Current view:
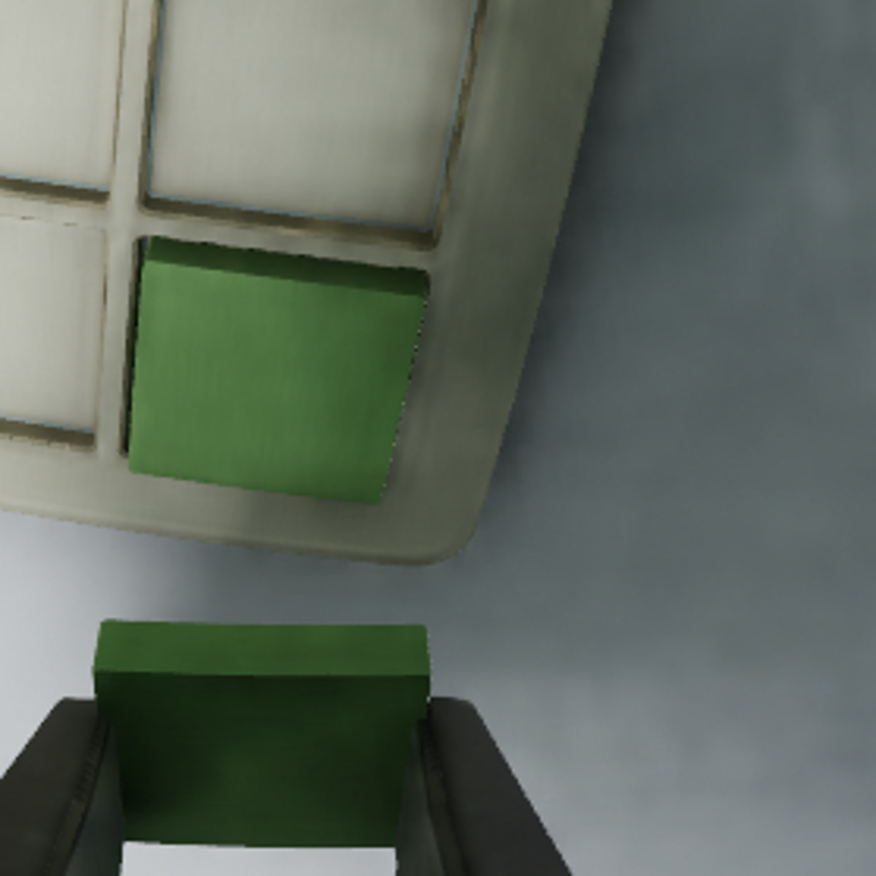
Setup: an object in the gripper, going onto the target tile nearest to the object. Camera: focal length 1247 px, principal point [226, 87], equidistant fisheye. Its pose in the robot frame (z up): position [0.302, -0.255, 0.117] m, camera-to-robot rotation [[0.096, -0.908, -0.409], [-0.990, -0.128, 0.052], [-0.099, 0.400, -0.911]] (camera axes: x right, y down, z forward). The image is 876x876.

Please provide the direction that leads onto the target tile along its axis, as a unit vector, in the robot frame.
[0.00, 0.00, -1.00]
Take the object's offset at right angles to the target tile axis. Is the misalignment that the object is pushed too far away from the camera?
Yes
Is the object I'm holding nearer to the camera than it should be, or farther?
It's farther than it should be.
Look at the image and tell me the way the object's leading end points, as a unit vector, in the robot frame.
[0.00, 0.05, -1.00]
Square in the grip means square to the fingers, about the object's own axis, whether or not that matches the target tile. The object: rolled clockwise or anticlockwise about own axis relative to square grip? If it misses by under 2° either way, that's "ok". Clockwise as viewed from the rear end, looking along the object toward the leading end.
ok
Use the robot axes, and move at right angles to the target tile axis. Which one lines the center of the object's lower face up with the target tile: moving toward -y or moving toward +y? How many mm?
3.2 mm +y
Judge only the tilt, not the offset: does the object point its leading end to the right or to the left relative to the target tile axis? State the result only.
left
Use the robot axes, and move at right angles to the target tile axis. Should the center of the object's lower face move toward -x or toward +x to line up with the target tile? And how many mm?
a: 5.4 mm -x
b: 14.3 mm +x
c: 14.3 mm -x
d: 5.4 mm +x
b
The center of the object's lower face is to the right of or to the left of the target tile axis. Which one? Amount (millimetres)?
2.6 mm right
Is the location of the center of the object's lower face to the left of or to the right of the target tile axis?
right
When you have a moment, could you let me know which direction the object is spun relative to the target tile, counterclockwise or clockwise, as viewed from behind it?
Counterclockwise
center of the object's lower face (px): [262, 719]
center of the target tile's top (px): [268, 392]
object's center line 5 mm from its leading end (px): [261, 767]
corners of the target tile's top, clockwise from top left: [140, 258], [429, 296], [381, 507], [125, 474]
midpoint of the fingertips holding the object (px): [262, 743]
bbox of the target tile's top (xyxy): [125, 258, 429, 507]
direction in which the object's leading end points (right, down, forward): [0.05, -0.40, 0.91]
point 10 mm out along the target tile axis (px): [260, 462]
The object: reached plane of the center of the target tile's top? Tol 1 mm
no
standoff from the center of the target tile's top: 26.6 mm
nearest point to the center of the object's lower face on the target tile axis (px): [242, 603]
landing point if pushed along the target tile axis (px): [283, 508]
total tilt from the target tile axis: 3°
